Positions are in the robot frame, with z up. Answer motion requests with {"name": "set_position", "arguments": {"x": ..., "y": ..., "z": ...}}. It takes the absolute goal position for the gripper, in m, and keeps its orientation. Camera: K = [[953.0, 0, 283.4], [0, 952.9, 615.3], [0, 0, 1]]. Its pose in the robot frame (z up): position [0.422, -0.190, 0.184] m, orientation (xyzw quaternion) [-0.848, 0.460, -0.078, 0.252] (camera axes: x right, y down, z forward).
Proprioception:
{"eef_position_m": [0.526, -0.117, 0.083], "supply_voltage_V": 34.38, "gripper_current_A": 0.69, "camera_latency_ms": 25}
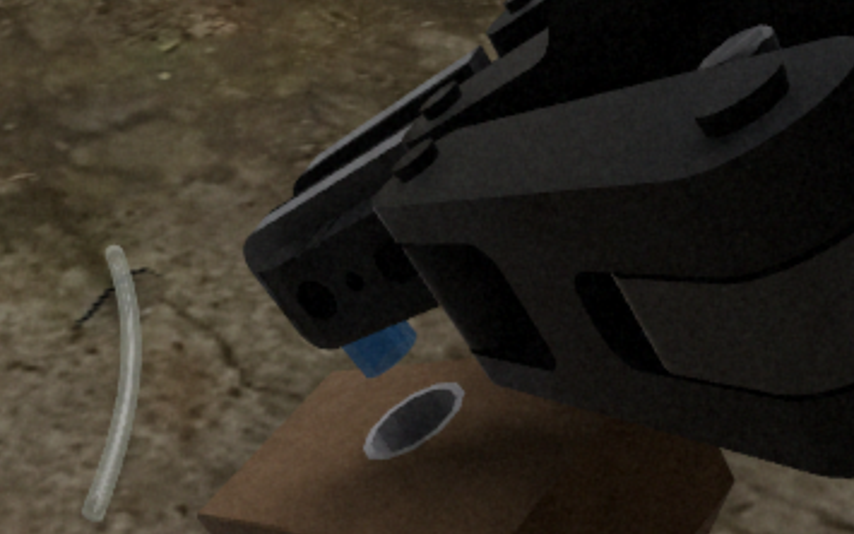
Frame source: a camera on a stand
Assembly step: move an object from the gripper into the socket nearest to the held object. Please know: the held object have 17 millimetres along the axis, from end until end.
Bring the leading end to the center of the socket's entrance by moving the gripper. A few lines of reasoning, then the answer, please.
Now at [0.526, -0.117, 0.083]
Move by [-0.003, -0.006, -0.011]
x: 0.526 - 0.003 = 0.523
y: -0.117 - 0.006 = -0.123
z: 0.083 - 0.011 = 0.072
Answer: {"name": "set_position", "arguments": {"x": 0.523, "y": -0.123, "z": 0.072}}

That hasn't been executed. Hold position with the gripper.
{"name": "set_position", "arguments": {"x": 0.526, "y": -0.117, "z": 0.083}}
